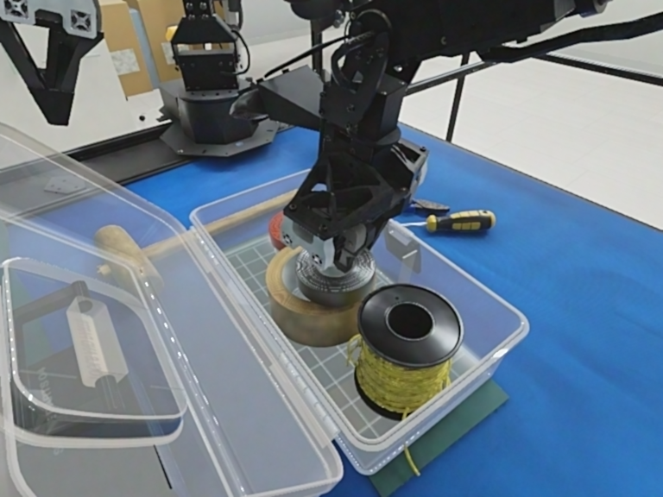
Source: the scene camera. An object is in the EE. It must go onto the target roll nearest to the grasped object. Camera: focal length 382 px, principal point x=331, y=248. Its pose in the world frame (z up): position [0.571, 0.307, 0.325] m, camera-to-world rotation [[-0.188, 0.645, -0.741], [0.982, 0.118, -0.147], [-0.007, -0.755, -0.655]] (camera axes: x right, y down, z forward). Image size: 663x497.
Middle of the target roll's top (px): x=321, y=272
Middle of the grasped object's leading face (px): x=335, y=277
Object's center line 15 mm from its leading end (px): x=335, y=266
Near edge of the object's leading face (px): x=336, y=307
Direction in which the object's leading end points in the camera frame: [0.02, 0.75, 0.66]
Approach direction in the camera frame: [0.01, 0.76, 0.66]
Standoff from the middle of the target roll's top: 2 mm
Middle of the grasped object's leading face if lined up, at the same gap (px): x=320, y=271
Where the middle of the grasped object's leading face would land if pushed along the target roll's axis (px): x=335, y=278

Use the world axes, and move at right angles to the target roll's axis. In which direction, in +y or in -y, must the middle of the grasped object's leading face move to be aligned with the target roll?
-y

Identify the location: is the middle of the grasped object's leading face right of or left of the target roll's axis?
Right

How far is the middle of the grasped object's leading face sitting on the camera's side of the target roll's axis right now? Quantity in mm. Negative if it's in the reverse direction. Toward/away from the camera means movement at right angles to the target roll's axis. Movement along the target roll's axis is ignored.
9

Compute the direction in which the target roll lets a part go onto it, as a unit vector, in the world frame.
[0.00, 0.00, -1.00]

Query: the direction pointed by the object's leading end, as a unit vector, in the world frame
[-0.01, 0.01, -1.00]

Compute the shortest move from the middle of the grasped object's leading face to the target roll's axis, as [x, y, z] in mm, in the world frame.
[-6.1, -16.0, 0.0]
